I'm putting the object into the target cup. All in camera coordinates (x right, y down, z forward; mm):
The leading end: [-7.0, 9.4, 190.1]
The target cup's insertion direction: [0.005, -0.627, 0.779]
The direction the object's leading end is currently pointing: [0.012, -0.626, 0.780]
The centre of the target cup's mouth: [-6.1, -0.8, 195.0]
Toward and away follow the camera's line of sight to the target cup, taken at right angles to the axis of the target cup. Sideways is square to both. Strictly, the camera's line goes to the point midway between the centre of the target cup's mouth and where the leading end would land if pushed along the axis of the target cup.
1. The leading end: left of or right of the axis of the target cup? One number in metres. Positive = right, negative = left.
-0.0006

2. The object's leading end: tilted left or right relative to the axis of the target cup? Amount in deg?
0°

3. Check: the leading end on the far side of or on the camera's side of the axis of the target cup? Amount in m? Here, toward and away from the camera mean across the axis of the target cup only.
far side, 0.0049 m
